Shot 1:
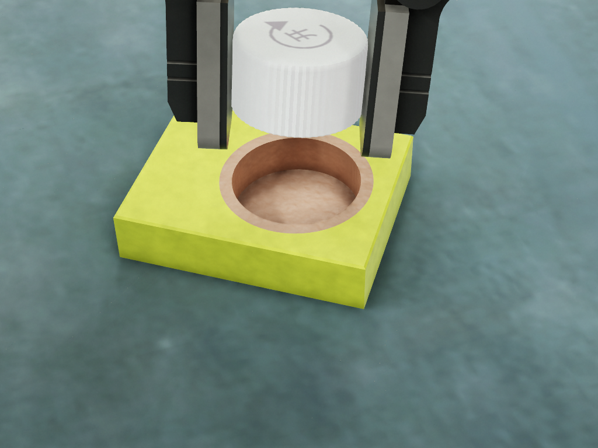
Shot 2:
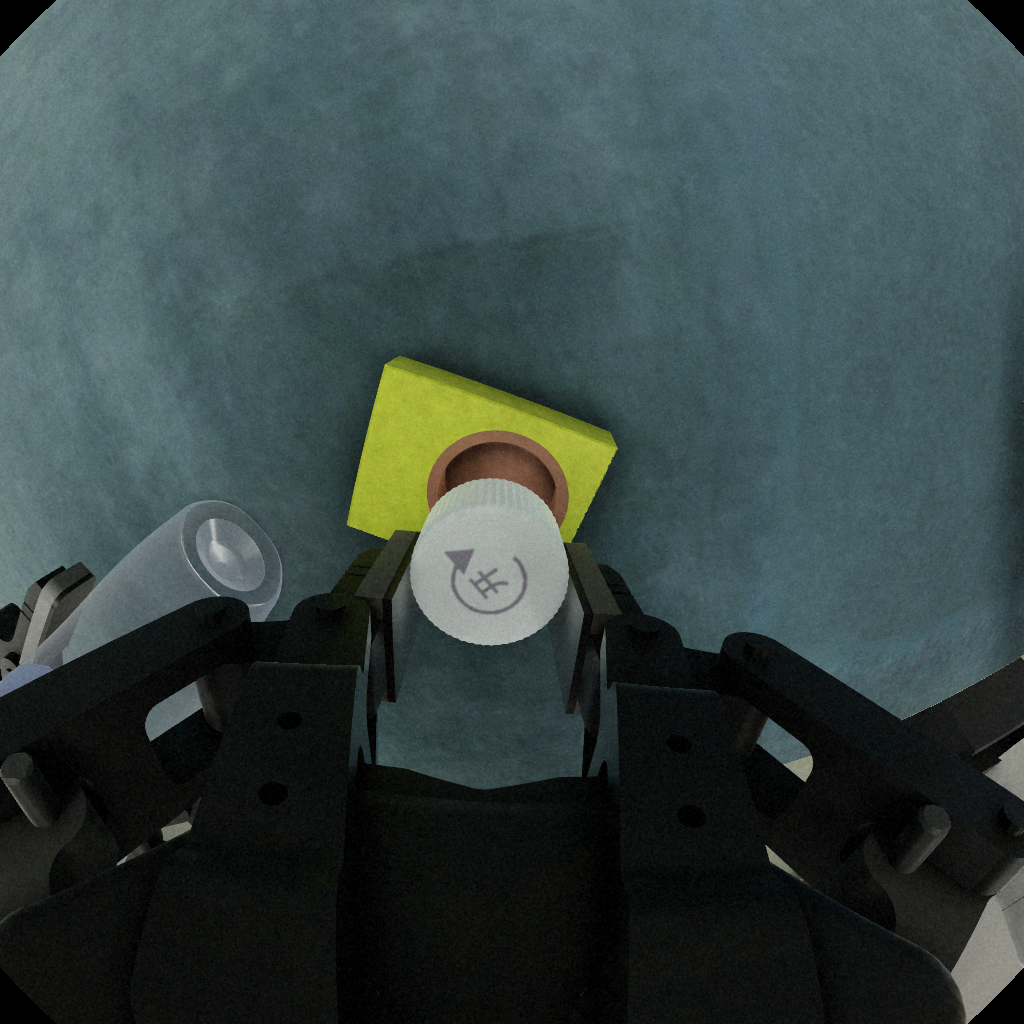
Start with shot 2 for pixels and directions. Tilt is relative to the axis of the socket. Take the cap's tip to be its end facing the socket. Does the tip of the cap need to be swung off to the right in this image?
Yes.
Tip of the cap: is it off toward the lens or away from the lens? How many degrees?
Away from the lens, 10°
